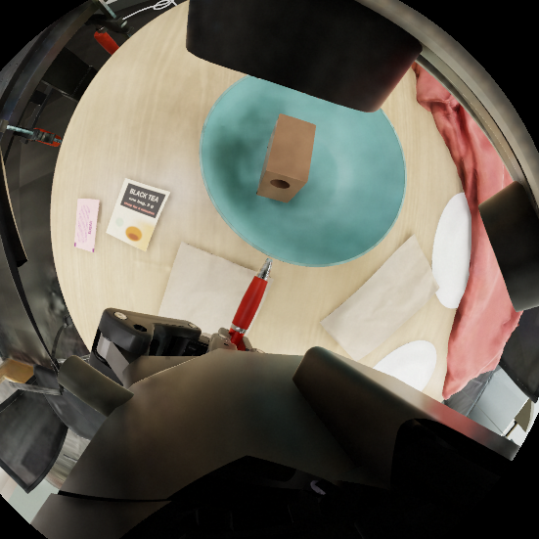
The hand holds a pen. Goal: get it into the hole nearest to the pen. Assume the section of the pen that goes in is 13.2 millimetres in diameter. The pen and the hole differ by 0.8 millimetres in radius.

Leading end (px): (270, 258)
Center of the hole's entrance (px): (280, 184)
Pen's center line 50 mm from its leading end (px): (241, 323)
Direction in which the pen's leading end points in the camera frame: [0.41, -0.91, -0.07]
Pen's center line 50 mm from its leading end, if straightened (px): (253, 327)
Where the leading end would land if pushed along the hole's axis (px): (285, 187)
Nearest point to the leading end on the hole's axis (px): (263, 257)
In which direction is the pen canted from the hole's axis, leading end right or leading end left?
Right
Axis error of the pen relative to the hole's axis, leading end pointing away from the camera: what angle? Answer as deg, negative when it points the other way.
-1
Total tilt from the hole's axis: 11°
